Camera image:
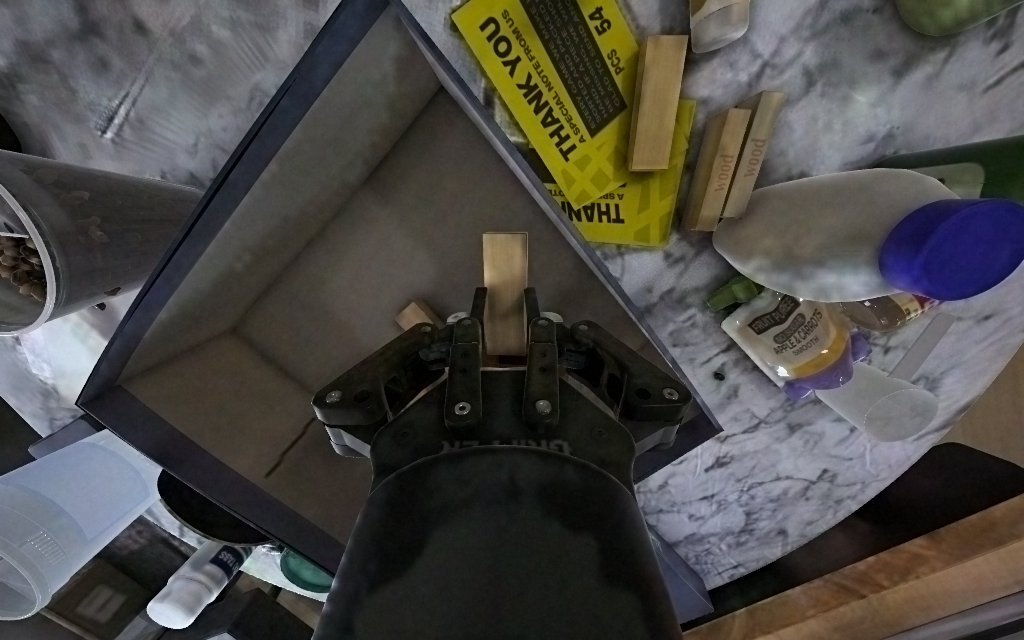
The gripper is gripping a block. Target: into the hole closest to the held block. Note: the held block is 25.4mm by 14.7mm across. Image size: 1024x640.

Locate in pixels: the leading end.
(507, 350)
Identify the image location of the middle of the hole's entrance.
(516, 358)
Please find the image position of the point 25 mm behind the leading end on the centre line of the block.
(506, 315)
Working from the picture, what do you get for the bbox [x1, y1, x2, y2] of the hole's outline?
[494, 352, 537, 366]
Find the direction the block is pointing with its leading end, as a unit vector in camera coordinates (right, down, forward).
[0.01, 0.94, 0.33]
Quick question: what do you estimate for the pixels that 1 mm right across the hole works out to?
1.5
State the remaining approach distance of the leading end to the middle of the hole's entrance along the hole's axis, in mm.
3 mm
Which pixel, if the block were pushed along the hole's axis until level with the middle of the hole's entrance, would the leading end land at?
(507, 355)
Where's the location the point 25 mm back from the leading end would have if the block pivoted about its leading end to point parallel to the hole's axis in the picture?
(507, 315)
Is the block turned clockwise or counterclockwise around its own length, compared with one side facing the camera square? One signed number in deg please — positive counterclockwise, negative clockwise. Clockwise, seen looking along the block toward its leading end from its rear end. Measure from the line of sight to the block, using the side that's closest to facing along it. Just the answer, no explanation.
-6
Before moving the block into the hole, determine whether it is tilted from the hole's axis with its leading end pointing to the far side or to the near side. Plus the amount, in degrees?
1° to the near side
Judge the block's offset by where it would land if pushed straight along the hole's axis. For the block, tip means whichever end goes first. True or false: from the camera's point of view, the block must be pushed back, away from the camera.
False
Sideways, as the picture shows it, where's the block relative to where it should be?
Too far left
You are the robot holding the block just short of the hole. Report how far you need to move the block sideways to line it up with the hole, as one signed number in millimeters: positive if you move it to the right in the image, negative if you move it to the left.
+6 mm
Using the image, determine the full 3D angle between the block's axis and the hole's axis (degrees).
1
